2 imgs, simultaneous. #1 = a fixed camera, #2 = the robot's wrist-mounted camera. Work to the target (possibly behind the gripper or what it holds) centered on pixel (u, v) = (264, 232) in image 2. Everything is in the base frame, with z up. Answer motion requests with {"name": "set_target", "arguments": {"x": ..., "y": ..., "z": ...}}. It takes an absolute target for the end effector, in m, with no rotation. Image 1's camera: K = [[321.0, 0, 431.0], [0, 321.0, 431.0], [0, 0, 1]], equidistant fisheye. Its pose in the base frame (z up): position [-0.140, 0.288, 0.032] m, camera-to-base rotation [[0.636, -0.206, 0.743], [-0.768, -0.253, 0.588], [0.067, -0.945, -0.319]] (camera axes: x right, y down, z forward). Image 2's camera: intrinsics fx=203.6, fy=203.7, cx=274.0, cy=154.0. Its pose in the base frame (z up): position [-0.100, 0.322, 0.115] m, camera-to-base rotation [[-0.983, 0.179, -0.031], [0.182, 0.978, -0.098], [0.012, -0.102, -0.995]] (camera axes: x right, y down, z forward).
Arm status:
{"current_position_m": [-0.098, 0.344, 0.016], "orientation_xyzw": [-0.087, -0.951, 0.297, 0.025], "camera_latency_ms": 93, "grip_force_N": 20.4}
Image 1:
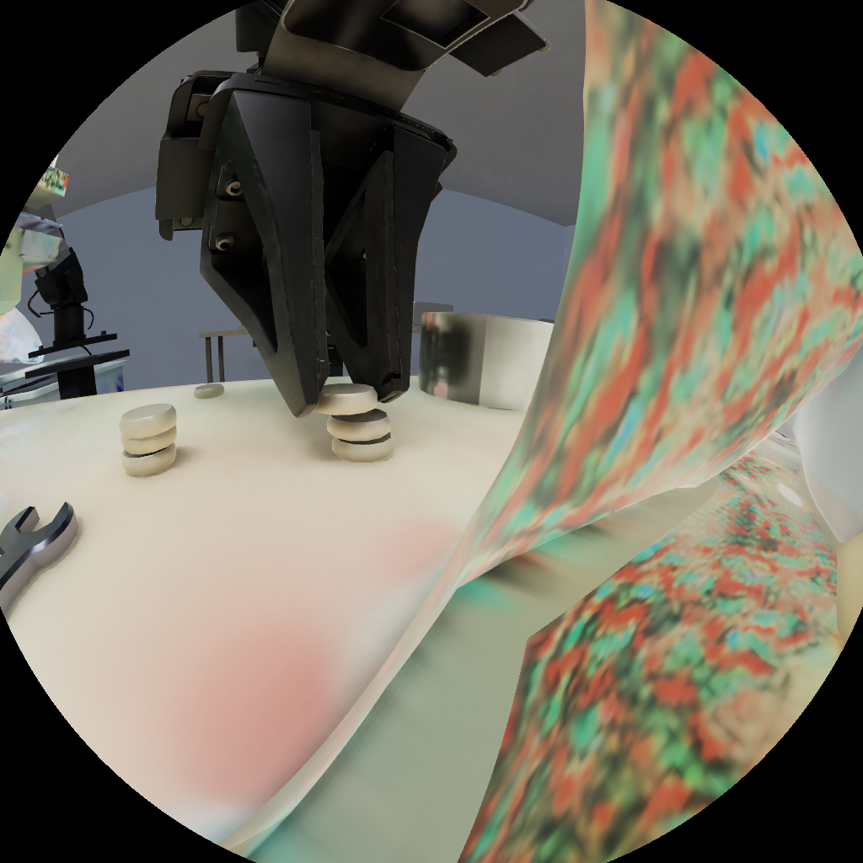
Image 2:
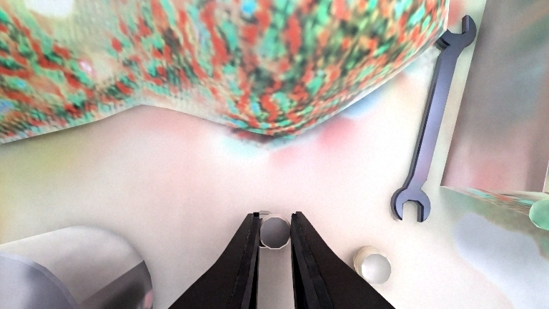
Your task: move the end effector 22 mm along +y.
{"name": "set_target", "arguments": {"x": -0.098, "y": 0.366, "z": 0.016}}
